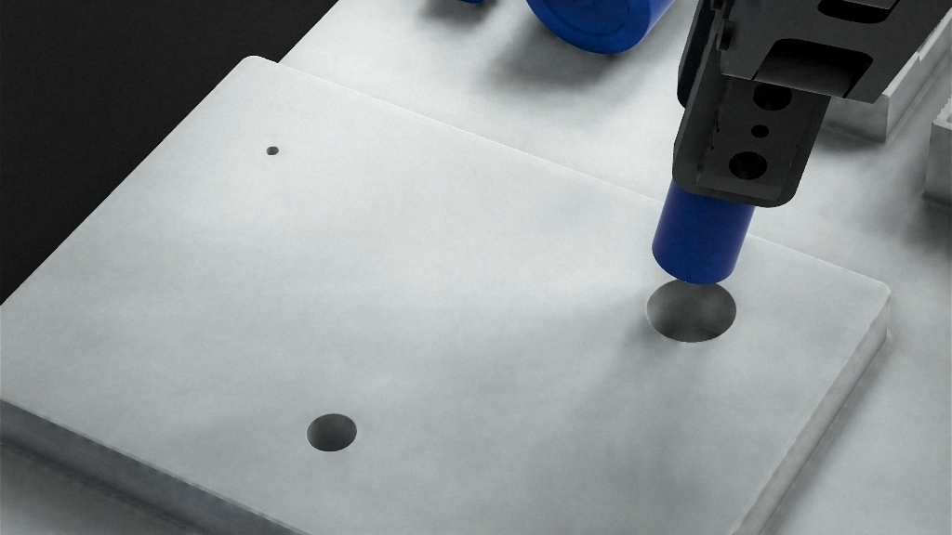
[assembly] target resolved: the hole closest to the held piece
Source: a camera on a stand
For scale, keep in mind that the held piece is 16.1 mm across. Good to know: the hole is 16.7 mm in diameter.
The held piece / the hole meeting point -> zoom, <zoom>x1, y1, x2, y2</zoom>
<zoom>570, 190, 790, 410</zoom>
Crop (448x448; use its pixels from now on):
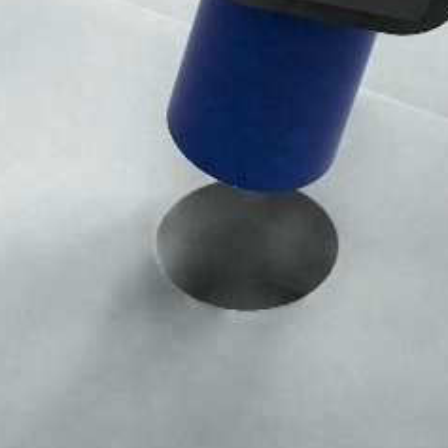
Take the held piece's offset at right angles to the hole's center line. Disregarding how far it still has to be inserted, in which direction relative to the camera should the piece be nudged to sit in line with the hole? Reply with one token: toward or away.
toward
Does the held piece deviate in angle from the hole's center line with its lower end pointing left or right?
left
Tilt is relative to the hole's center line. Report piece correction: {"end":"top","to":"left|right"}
{"end":"top","to":"left"}
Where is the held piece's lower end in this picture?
(250, 132)
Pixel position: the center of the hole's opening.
(246, 243)
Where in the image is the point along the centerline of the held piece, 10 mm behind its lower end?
(276, 55)
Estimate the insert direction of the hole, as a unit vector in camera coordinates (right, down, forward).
[0.05, 0.71, 0.71]
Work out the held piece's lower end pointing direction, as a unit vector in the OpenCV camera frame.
[-0.17, 0.69, 0.70]
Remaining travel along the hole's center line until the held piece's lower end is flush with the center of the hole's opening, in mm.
11.7 mm
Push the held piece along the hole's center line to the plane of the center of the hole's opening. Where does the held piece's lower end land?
(249, 221)
